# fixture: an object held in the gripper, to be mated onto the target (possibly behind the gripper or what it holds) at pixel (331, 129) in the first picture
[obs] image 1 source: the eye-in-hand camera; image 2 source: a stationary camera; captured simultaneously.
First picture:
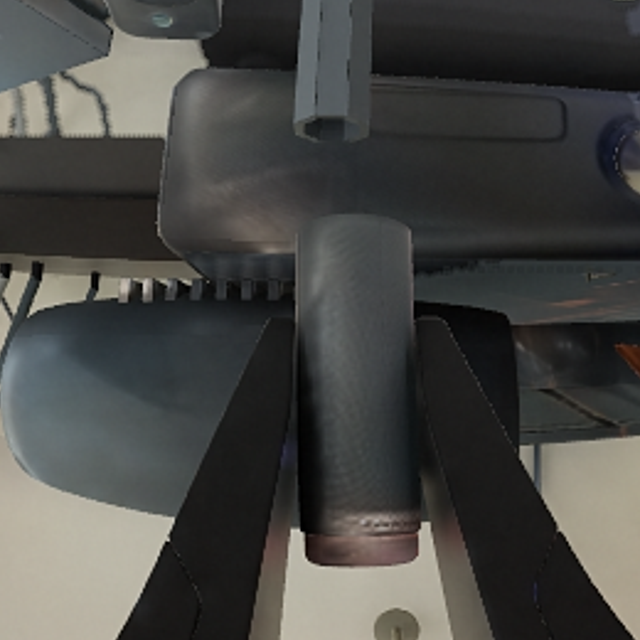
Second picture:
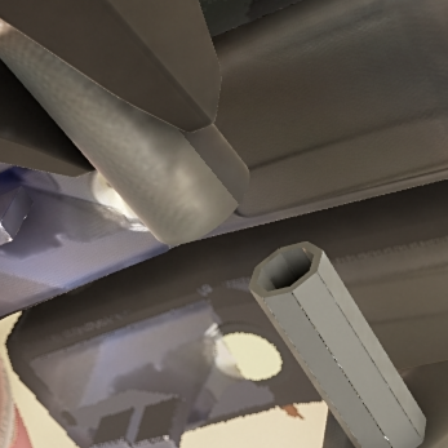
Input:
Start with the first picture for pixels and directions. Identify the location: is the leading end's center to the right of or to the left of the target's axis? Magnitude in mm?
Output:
right, 3.8 mm
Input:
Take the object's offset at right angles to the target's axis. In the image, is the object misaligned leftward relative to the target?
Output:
No
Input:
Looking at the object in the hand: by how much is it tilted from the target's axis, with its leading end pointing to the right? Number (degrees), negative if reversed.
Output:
-1
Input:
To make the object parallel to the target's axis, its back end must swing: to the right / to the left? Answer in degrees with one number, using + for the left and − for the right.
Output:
1
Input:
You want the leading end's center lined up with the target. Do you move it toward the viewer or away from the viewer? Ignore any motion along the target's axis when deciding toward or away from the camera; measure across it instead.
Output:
away
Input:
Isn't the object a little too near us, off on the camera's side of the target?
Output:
Yes
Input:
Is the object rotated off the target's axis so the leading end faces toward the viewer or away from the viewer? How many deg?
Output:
away, 8°
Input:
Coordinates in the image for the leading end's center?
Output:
(353, 236)
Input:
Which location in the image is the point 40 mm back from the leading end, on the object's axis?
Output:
(360, 510)
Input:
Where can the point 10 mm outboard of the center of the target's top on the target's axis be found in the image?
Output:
(329, 188)
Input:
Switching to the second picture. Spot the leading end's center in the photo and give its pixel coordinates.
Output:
(199, 200)
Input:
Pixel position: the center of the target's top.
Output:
(284, 269)
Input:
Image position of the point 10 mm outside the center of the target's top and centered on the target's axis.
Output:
(254, 221)
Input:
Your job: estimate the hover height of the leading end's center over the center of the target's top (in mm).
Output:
18.4 mm
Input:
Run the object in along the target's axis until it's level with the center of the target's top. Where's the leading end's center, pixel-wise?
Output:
(258, 289)
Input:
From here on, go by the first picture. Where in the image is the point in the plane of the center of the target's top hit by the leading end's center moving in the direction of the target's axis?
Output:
(355, 122)
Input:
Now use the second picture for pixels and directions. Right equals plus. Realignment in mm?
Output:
5.1 mm
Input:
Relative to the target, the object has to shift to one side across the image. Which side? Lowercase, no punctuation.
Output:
right
